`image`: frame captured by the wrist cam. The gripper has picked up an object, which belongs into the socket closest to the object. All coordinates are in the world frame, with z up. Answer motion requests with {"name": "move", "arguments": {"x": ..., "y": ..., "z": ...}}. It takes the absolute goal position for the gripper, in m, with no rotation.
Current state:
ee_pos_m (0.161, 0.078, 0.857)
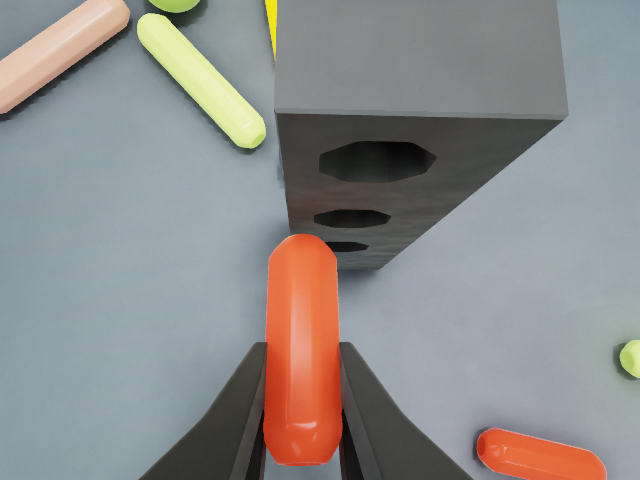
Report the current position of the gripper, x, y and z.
(0.161, 0.078, 0.857)
